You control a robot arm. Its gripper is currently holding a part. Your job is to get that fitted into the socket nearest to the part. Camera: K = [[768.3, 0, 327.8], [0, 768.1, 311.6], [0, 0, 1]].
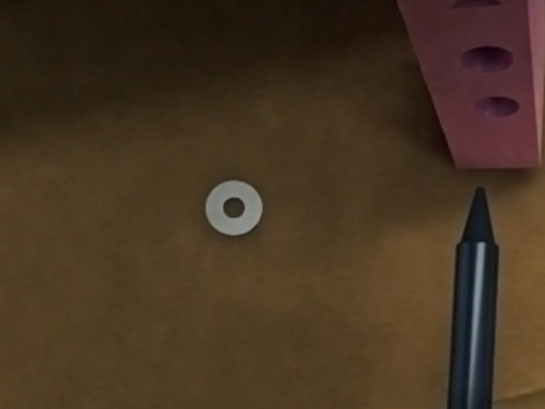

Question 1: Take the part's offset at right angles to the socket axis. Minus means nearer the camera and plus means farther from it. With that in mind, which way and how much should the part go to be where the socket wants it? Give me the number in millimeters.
-4.4 mm
